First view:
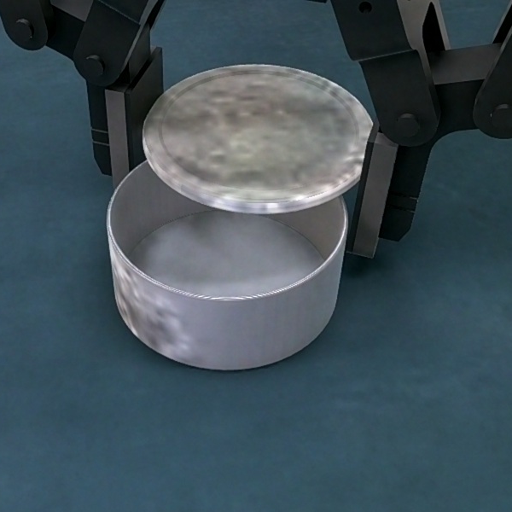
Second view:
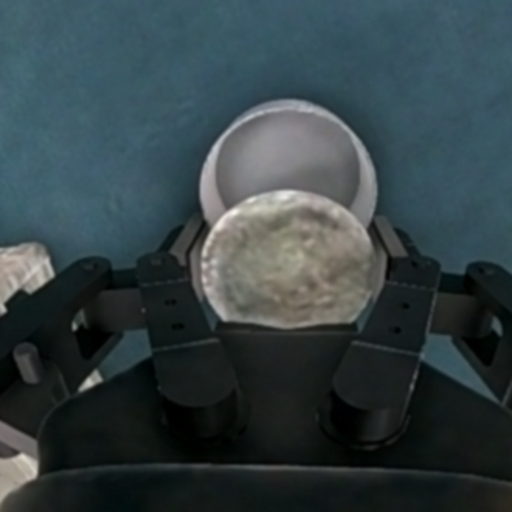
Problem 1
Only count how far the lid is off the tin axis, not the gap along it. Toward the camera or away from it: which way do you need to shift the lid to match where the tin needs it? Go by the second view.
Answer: Toward
